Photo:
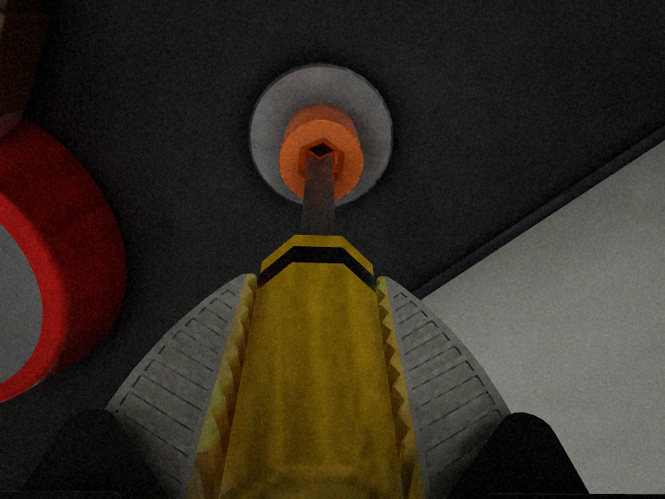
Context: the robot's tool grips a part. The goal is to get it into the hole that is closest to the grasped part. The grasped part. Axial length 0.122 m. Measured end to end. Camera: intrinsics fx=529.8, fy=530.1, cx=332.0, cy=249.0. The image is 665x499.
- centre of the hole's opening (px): (320, 162)
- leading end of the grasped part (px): (319, 164)
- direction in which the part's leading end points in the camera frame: [-0.01, -0.53, 0.85]
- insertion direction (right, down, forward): [-0.02, -0.42, 0.91]
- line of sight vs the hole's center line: 15 deg
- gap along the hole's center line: 1.9 mm
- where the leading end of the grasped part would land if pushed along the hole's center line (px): (319, 163)
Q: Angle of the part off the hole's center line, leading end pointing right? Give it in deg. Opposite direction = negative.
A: 0
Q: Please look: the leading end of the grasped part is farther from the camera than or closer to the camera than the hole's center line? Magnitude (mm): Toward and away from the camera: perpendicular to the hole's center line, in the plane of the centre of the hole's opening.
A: farther, 0.1 mm
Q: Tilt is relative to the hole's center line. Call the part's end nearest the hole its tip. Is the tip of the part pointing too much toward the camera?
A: Yes
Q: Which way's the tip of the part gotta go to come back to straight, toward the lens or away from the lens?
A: Away
